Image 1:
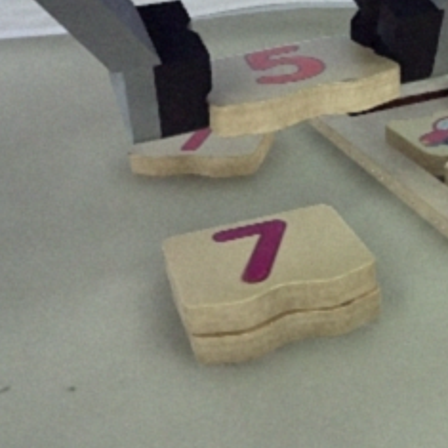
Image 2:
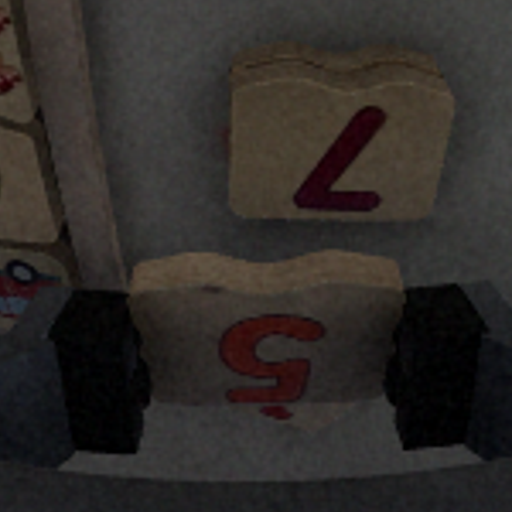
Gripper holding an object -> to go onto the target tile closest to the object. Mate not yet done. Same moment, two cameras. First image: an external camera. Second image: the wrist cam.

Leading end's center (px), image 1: (291, 97)
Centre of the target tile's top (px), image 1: (265, 251)
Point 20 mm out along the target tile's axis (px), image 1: (254, 153)
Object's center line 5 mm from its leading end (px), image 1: (288, 72)
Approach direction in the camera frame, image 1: [0.07, 0.88, 0.47]
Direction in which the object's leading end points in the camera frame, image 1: [0.08, 0.87, 0.49]
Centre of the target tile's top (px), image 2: (339, 156)
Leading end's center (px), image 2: (266, 320)
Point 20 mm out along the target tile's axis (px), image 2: (352, 239)
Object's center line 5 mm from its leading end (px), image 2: (267, 347)
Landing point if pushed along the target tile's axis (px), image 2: (267, 211)
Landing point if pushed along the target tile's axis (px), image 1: (300, 211)
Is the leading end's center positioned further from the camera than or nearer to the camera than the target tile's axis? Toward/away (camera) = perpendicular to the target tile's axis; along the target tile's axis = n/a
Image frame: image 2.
Further
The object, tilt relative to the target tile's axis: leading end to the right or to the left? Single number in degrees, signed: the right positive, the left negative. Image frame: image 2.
-1
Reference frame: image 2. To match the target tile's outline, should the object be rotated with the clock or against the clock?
with
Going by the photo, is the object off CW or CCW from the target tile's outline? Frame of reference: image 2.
It's off 3° CCW.
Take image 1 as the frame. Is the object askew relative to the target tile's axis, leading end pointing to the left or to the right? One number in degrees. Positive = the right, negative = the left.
1
